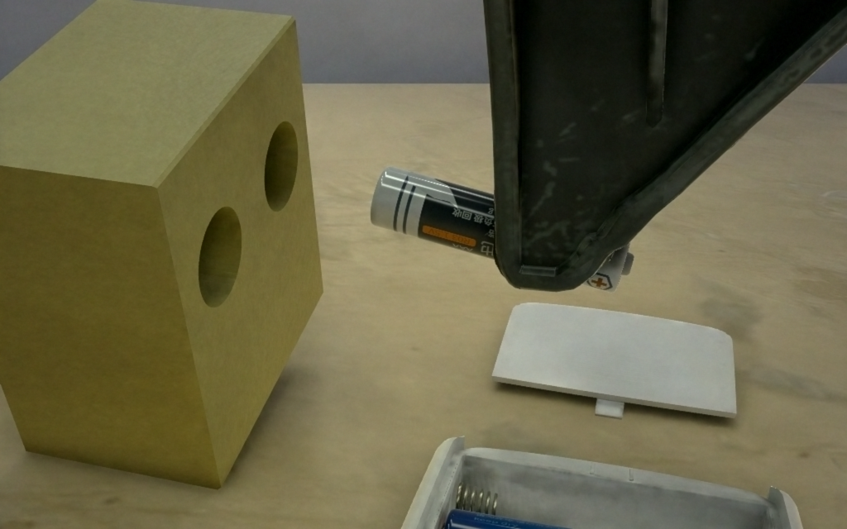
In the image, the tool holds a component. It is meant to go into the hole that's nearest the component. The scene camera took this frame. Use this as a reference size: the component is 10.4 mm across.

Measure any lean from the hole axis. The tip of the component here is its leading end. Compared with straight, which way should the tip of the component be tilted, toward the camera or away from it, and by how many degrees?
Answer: Away from the camera, 2°
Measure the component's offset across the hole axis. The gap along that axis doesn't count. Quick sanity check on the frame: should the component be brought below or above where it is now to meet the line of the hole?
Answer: Above
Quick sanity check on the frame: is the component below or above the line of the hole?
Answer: Below
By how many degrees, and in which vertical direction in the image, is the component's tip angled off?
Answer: 8° up
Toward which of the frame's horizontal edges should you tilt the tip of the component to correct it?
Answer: Toward the bottom edge
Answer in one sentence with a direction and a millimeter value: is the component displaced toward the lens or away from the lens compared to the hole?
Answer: It is displaced 1.2 mm away from the lens.
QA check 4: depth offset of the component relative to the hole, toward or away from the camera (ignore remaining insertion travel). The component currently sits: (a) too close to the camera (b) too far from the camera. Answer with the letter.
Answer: b
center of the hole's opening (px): (281, 166)
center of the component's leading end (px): (378, 194)
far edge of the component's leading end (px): (385, 195)
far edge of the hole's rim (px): (297, 169)
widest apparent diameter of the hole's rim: 91 px
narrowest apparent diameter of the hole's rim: 32 px
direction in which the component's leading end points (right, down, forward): [-0.95, -0.27, 0.16]
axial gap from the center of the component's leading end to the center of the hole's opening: 17.4 mm
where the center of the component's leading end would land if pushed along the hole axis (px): (282, 182)
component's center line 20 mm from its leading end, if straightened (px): (495, 210)
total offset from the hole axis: 2.9 mm
